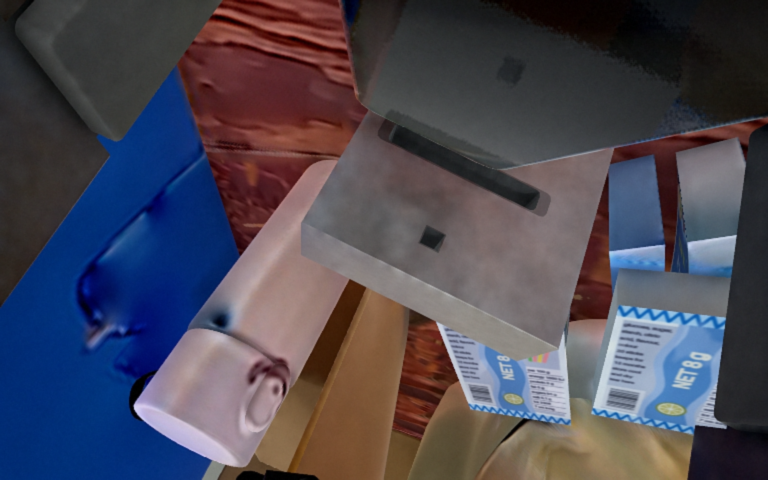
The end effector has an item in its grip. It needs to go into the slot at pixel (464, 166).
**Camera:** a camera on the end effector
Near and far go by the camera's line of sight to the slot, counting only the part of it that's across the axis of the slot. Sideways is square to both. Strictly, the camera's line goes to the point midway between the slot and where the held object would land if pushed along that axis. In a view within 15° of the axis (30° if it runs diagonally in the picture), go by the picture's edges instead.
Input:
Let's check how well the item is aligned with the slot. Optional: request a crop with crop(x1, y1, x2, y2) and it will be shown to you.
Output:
crop(230, 0, 660, 430)
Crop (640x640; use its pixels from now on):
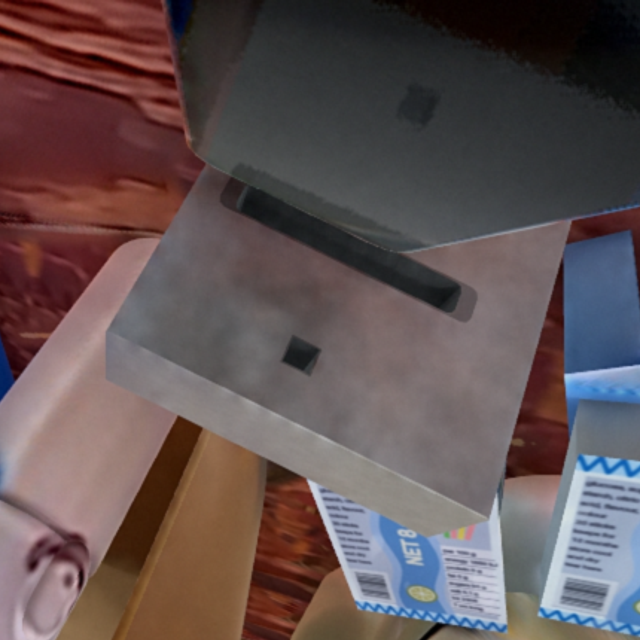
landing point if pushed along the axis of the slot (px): (291, 211)

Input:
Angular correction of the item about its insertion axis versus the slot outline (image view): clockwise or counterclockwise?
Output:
clockwise

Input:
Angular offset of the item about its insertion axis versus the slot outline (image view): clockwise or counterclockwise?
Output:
counterclockwise
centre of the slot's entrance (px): (349, 247)
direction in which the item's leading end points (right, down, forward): [-0.06, -0.05, 1.00]
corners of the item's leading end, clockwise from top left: (215, 133), (396, 222), (382, 250), (201, 162)
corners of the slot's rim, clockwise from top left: (248, 180), (463, 285), (453, 315), (233, 208)
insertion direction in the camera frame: [-0.17, 0.37, 0.92]

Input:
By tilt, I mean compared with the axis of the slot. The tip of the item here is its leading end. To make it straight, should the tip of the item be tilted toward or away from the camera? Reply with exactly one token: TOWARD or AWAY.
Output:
TOWARD

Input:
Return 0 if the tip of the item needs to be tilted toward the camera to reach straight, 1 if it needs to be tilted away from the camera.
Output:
0
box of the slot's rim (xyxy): [233, 180, 463, 315]
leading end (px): (299, 192)
